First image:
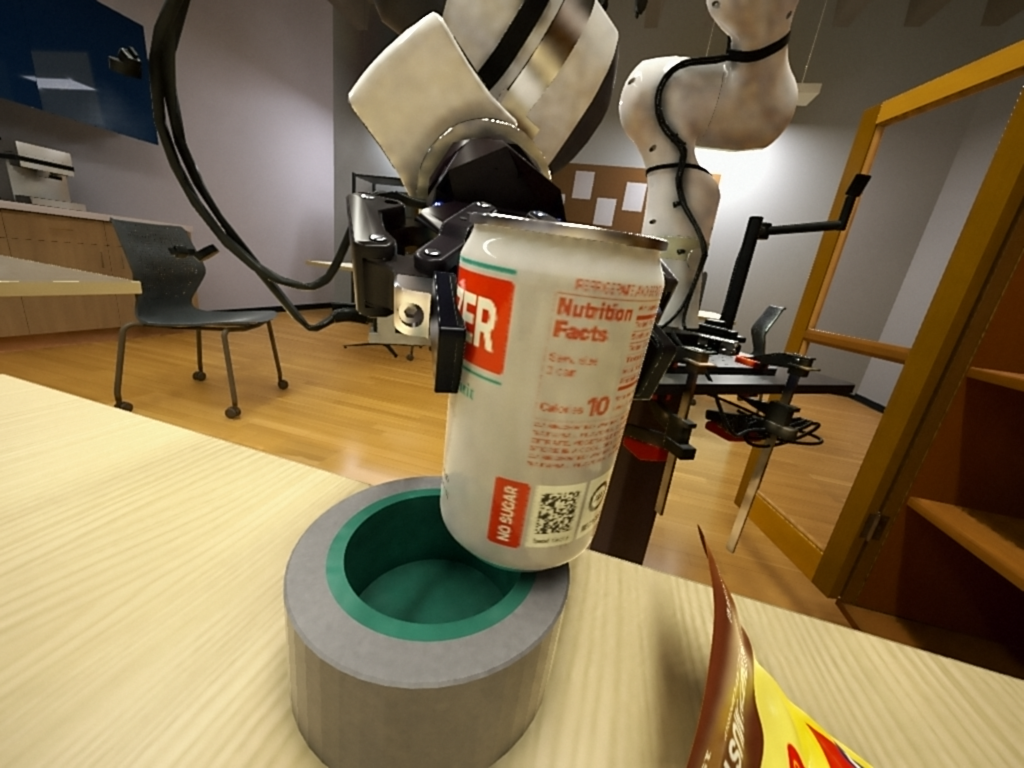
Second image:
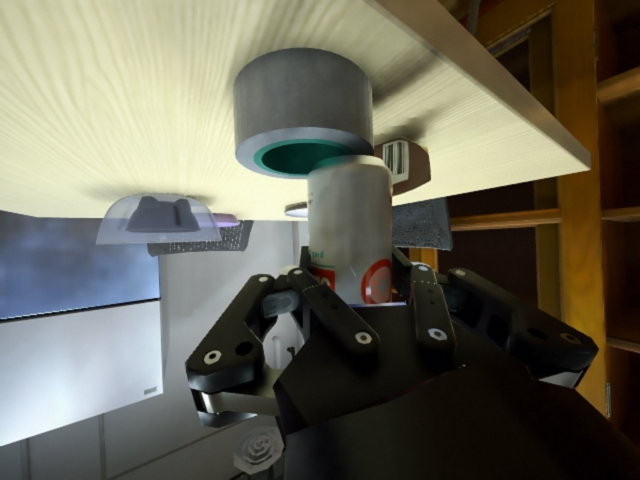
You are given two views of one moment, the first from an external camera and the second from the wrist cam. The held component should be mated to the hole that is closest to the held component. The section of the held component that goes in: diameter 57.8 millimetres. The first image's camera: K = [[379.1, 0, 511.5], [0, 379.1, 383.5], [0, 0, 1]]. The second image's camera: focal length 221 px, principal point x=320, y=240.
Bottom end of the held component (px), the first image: x=515, y=522
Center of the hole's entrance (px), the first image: x=438, y=545
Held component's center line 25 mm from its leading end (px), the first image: x=525, y=467
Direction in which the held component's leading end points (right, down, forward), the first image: [-0.13, 0.92, 0.37]
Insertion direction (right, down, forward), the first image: [-0.13, 0.95, 0.29]
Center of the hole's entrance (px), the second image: x=306, y=161
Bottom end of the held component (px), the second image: x=348, y=164
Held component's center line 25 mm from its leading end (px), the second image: x=348, y=201
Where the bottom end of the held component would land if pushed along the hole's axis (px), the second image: x=348, y=158
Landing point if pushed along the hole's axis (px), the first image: x=514, y=531
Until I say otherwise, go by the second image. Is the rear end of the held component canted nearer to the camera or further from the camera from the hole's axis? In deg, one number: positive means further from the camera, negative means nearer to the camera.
4
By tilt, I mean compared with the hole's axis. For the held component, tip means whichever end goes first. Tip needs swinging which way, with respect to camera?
Away from the camera.
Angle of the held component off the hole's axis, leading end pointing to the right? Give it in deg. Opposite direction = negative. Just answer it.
1
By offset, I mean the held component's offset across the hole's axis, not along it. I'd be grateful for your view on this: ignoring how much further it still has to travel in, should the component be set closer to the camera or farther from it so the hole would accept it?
farther
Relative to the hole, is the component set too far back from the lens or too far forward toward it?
Too far forward toward the lens, 2.2 mm.
